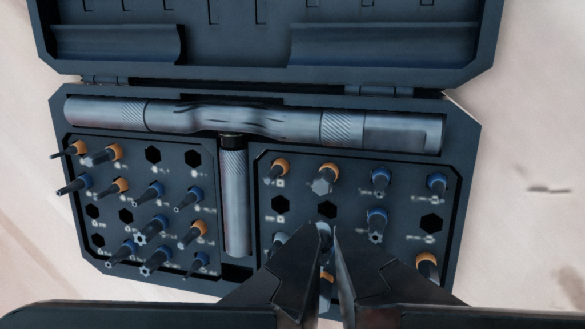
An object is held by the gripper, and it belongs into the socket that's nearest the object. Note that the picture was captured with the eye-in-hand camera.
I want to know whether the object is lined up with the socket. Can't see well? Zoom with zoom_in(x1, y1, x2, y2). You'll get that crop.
zoom_in(250, 189, 390, 329)
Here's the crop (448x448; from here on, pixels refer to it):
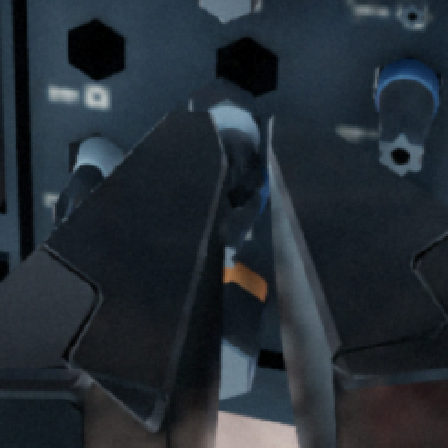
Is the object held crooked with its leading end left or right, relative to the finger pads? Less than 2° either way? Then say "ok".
ok
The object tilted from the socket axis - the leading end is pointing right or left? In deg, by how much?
Left, 9°
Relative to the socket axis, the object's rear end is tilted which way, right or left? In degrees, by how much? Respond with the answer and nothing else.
Right, 9°
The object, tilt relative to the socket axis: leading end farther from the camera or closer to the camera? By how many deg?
Farther, 17°
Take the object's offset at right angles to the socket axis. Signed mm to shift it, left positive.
-0.9 mm
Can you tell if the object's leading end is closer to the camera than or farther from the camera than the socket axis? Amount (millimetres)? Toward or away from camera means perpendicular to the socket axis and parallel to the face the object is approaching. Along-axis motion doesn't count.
Closer, 1.7 mm
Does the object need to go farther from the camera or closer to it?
Farther from the camera, by 1.7 mm.
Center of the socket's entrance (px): (247, 69)
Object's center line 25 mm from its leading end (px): (239, 192)
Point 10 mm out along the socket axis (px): (230, 109)
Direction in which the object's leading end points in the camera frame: [0.01, -0.11, 0.99]
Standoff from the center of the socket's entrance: 13.7 mm
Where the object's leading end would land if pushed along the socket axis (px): (244, 53)
